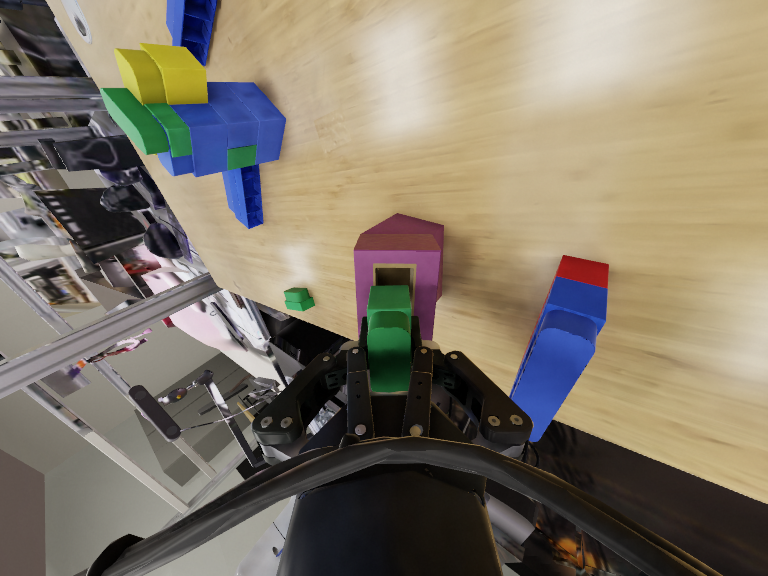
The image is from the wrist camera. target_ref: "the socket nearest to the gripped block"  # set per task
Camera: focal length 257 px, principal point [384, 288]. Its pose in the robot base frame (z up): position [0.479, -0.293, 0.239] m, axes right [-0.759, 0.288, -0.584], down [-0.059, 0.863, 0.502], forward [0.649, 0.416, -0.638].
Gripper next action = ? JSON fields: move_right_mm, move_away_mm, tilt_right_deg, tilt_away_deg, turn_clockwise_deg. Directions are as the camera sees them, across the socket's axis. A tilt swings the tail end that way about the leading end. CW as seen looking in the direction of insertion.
{"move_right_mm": 3.5, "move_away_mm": -12.1, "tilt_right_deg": 0, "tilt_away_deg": 0, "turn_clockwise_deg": 2}
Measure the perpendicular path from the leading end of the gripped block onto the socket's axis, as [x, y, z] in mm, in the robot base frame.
[-5.3, -10.7, -3.9]
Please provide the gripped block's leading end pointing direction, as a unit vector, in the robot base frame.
[0.59, 0.00, -0.81]
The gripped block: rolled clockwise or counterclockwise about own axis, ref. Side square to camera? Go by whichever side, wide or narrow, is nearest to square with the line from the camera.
counterclockwise
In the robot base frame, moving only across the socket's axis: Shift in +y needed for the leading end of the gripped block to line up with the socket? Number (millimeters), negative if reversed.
-10.7
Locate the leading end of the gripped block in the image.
[390, 317]
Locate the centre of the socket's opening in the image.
[394, 301]
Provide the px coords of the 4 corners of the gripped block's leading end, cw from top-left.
[370, 285], [408, 285], [407, 346], [374, 346]
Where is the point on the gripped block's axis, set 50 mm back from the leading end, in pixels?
[389, 356]
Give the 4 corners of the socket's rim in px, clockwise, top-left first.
[375, 267], [414, 268], [410, 331], [376, 331]
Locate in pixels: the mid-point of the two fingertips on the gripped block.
[389, 327]
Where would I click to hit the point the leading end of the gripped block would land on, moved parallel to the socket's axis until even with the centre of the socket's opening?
[390, 313]
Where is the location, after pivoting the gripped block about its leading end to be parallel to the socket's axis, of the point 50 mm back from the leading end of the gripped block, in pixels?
[390, 356]
